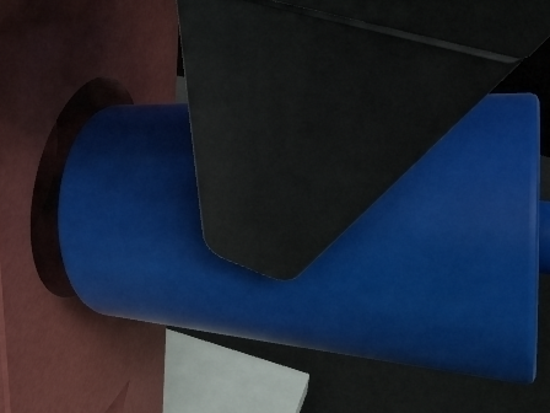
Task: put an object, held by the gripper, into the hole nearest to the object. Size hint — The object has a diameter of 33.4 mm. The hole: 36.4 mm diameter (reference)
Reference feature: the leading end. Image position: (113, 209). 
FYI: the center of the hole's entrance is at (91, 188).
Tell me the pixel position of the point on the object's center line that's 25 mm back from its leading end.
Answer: (263, 219)
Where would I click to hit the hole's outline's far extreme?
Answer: (134, 199)
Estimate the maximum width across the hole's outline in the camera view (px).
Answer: 225
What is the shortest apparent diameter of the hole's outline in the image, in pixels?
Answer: 100
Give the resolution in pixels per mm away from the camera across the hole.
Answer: 2.7
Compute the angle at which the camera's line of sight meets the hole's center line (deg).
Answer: 64
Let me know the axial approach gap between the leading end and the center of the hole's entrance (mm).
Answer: 4.1
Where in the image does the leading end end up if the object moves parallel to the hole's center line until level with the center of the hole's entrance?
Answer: (91, 203)
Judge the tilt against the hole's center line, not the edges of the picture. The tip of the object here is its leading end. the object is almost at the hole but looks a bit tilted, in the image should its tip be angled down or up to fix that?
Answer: its tip should be angled up.
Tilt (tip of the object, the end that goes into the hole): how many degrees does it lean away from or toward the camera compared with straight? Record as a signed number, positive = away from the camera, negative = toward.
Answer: 6°
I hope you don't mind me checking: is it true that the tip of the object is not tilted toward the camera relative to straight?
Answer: Yes
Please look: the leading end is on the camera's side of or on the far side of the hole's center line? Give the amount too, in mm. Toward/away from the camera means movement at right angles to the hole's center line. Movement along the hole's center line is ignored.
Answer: 1.2 mm to the far side
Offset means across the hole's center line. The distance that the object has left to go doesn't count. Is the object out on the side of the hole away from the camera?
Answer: Yes
